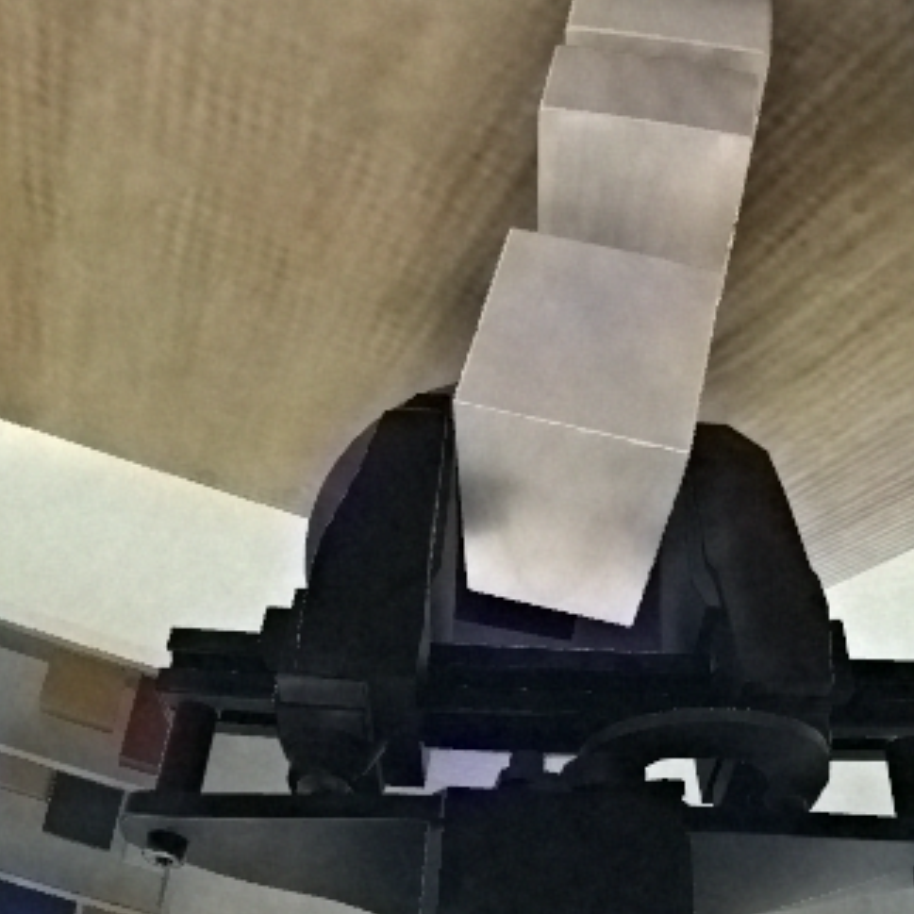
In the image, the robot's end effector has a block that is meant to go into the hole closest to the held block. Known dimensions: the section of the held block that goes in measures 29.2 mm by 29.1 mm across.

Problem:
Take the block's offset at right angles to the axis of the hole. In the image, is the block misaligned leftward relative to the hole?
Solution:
No
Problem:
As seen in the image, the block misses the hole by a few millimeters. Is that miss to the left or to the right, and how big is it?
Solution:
To the right, 11.6 mm
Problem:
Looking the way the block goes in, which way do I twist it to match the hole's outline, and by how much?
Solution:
Counterclockwise, 2°
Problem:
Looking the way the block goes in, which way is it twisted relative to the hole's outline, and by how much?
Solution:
Clockwise, 2°
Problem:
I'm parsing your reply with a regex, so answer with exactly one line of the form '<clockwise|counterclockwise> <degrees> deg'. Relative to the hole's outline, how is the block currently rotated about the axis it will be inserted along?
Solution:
clockwise 2 deg
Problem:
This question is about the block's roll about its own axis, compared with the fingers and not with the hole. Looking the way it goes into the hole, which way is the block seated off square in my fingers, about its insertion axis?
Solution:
Clockwise
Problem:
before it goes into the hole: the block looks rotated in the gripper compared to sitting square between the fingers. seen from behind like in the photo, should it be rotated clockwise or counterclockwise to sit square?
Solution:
counterclockwise
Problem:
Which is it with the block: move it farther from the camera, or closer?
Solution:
Move it closer to the camera, 1.6 mm.
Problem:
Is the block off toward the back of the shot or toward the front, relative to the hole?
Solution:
Toward the back
